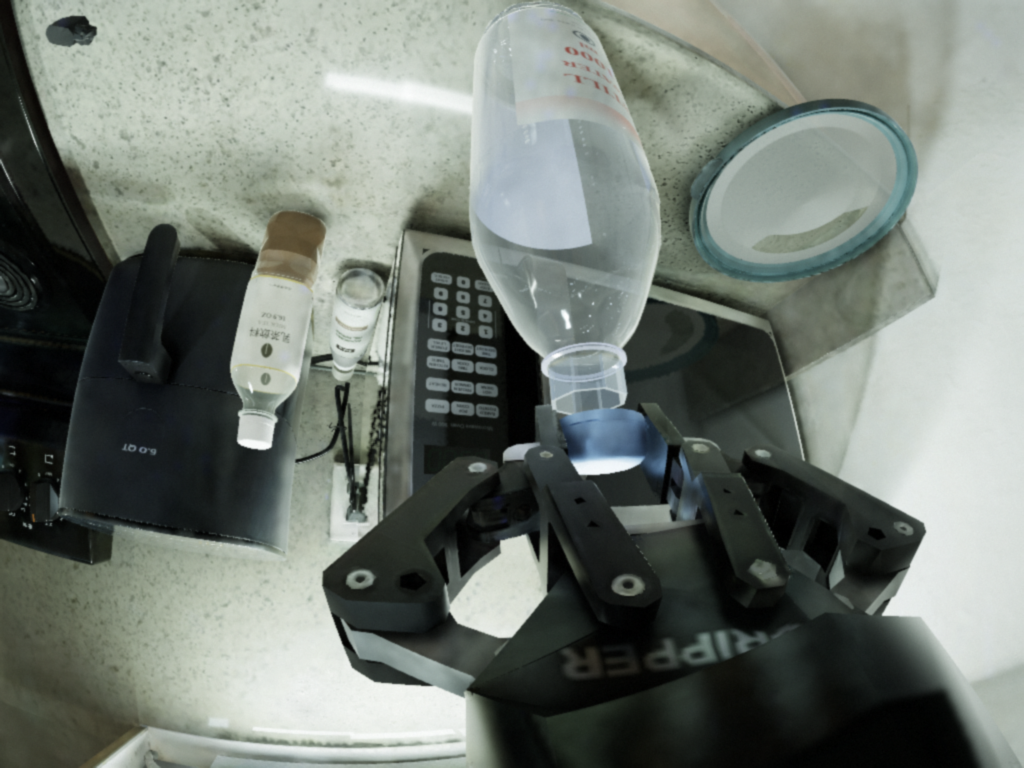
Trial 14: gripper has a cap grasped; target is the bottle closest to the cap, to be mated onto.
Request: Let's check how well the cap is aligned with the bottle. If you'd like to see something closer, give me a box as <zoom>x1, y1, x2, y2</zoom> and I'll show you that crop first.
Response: <zoom>520, 330, 680, 490</zoom>
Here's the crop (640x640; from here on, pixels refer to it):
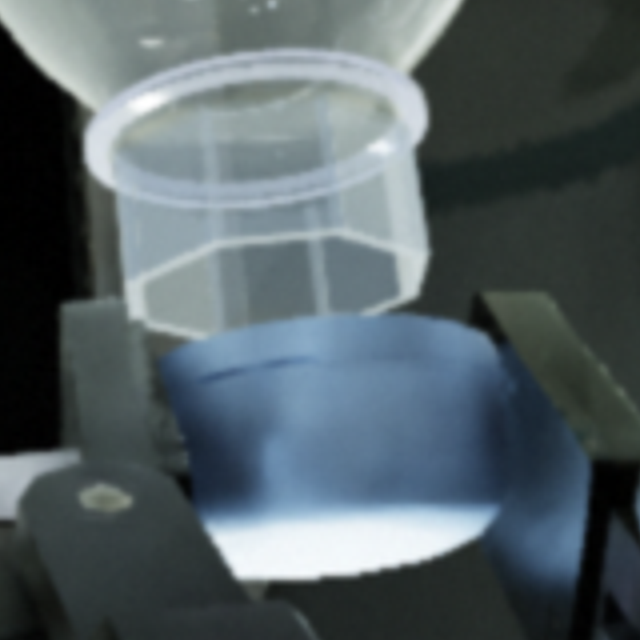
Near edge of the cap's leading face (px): (310,310)
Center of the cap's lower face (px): (315,371)
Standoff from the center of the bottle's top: 4.4 mm
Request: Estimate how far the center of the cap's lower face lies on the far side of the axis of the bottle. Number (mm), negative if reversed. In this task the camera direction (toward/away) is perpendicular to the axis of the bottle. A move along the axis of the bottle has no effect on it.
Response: +9.9
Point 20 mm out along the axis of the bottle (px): (299,521)
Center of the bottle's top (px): (276,291)
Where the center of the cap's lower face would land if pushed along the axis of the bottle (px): (310,324)
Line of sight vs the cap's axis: 73 deg
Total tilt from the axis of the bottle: 1 deg
